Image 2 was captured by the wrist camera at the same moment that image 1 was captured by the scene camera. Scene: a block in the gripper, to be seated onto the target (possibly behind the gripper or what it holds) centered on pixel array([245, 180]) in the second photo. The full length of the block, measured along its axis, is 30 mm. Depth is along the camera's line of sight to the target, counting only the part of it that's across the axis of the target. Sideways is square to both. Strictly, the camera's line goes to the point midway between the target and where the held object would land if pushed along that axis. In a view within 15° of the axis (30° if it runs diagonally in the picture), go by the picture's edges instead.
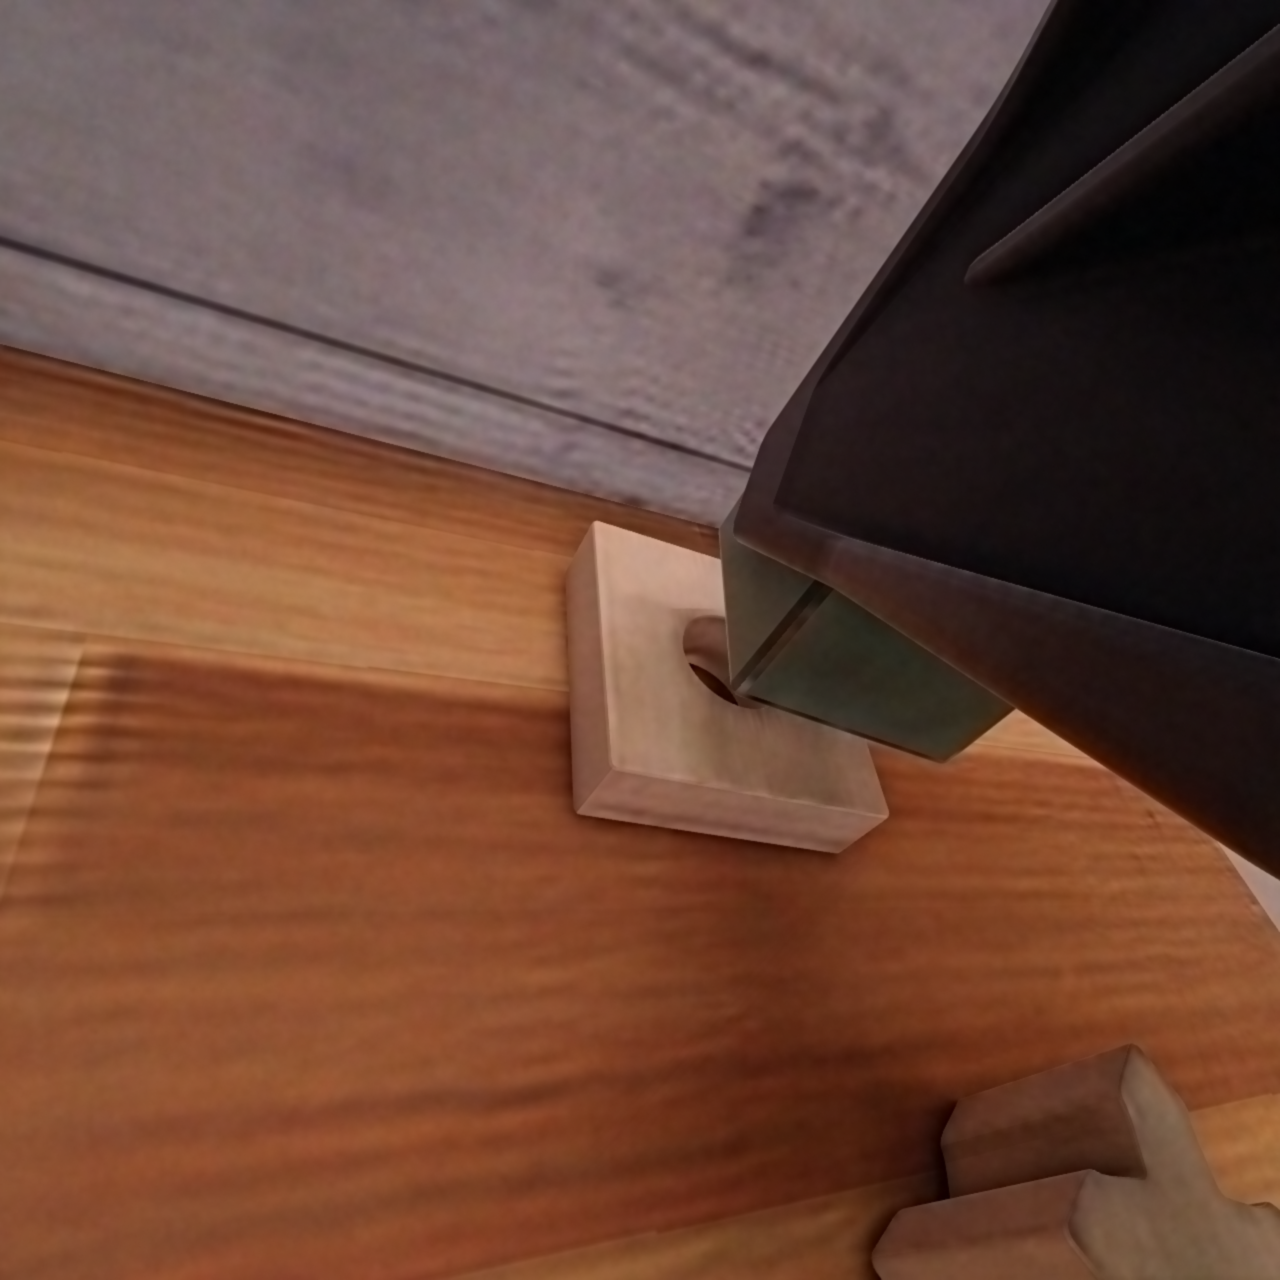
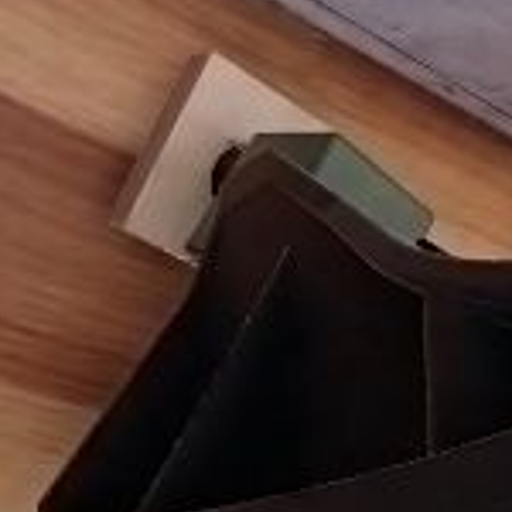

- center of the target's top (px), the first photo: (735, 658)
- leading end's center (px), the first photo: (822, 642)
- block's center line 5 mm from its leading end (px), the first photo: (847, 616)
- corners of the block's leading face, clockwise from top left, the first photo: (714, 529), (894, 602), (946, 771), (726, 697)
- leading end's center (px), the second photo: (269, 226)
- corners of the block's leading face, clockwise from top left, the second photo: (254, 129), (349, 205), (283, 319), (179, 248)
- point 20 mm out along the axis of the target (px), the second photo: (292, 187)
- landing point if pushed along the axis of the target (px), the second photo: (235, 218)
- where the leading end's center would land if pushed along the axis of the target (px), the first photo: (758, 710)
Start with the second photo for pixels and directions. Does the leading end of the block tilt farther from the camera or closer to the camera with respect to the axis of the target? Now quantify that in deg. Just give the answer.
0 deg
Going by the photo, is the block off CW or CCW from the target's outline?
It's off 8° CW.
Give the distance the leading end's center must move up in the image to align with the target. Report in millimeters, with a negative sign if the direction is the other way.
9
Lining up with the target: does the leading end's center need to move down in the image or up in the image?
up
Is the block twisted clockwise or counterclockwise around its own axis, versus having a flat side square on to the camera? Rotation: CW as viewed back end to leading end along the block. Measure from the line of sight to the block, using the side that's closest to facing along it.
clockwise
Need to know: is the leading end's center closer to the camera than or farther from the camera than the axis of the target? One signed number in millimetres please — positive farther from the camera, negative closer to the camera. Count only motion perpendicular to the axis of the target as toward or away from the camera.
-1
